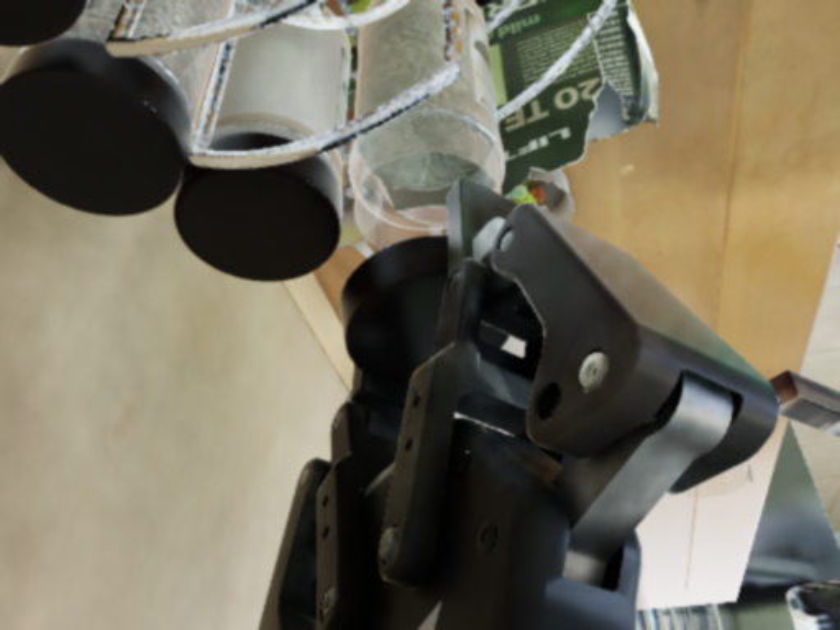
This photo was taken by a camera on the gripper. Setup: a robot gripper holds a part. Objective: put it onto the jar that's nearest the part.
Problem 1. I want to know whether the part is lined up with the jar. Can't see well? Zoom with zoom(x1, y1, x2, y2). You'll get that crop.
zoom(180, 20, 610, 450)
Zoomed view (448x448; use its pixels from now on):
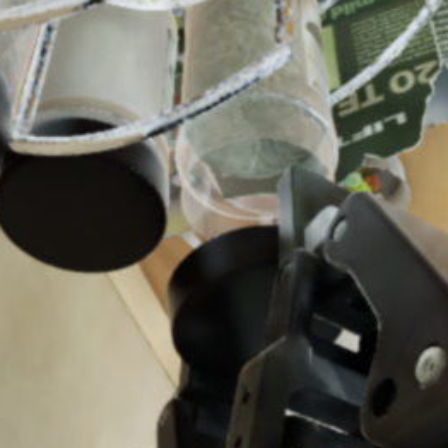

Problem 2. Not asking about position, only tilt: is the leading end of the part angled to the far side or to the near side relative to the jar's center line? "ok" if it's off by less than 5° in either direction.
ok

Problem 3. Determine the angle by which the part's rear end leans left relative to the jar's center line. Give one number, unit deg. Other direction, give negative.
-10

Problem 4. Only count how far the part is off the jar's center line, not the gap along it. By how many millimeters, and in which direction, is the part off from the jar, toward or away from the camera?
13 mm away from the camera

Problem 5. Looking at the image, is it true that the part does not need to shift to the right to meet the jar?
No
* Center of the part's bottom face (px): (253, 290)
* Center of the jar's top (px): (257, 163)
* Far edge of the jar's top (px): (258, 222)
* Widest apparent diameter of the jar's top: 161 px
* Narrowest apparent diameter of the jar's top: 125 px
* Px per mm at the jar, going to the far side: 2.9

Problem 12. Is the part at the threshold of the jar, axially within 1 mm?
No
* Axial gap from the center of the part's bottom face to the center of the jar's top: 33 mm
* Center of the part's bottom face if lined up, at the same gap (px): (260, 254)
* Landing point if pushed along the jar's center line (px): (251, 200)
